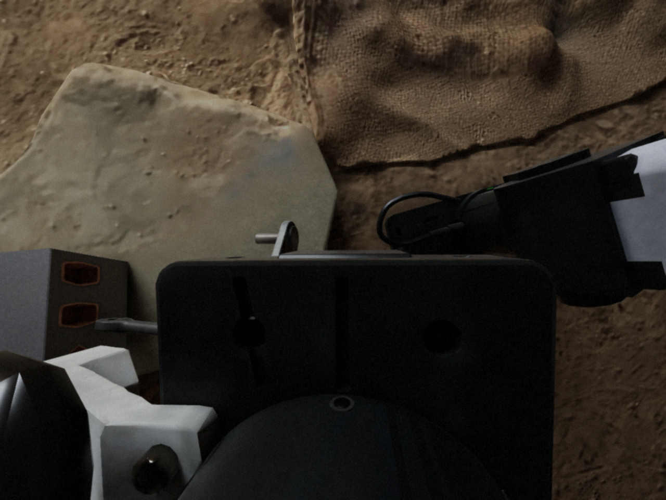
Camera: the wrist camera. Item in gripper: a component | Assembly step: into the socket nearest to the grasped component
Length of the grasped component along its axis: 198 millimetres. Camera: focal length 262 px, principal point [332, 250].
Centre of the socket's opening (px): [80, 314]
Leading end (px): [102, 323]
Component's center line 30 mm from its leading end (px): [143, 325]
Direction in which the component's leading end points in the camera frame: [-0.99, -0.01, 0.17]
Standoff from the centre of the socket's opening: 11 mm
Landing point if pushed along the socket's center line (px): [84, 325]
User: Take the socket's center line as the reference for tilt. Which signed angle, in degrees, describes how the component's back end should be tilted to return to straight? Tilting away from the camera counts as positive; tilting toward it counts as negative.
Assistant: +13°
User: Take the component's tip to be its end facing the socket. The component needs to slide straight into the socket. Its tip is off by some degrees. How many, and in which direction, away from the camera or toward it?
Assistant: 13 degrees, away from the camera.
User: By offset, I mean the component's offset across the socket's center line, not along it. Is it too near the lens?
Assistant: No
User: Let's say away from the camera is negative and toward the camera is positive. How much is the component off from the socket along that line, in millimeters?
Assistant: -3 mm
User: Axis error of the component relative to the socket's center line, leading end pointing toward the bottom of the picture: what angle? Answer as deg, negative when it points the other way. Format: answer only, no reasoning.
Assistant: -8
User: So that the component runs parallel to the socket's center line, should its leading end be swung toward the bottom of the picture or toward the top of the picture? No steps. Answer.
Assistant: Down
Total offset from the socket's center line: 8 mm
